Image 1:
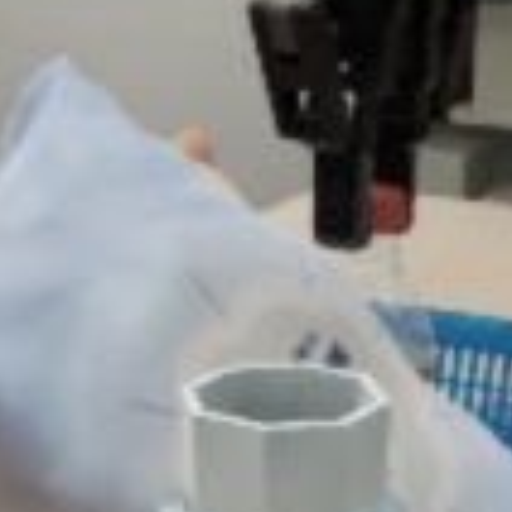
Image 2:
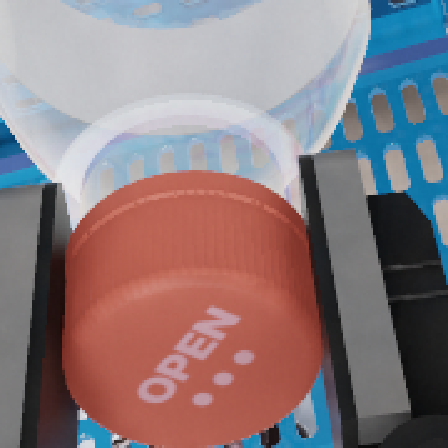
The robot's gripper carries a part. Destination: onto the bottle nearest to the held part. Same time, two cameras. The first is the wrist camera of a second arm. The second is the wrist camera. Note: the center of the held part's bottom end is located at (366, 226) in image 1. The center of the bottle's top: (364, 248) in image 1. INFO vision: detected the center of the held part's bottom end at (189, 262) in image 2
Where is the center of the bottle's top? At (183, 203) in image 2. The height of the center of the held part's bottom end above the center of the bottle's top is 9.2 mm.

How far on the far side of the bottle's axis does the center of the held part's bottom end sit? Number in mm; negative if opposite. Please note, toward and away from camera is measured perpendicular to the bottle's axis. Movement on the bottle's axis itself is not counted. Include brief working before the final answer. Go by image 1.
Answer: Image 1: leading end at (366, 226), bottle at (364, 248)
Image 2: leading end at (189, 262), bottle at (183, 203)
Let g be the gap along the axis, d the offset away from image 1's camera, and s the offset to the right in image 1
s ≈ 0.4 mm
In image 1 it looks 9.0 mm out along the axis: 0.97 g + 0.23 d = 9.0
In image 2 it looks 0.4 mm across the axis (right is positive): 0.85 d + 0.53 s = 0.4
Solving: g = 9.2 mm, d = 0.2 mm
=> 0.2
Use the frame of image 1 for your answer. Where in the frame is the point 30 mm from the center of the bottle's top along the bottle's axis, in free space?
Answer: (367, 175)
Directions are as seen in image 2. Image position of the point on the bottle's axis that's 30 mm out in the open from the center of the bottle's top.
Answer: (194, 414)
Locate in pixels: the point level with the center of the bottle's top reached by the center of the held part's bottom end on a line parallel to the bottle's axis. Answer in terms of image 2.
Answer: (186, 205)
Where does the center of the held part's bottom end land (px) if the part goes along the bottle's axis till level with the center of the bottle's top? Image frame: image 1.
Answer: (365, 248)
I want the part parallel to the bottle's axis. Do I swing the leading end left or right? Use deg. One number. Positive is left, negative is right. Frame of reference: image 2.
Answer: 1
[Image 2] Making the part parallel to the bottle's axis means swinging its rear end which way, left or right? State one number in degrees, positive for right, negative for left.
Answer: 1
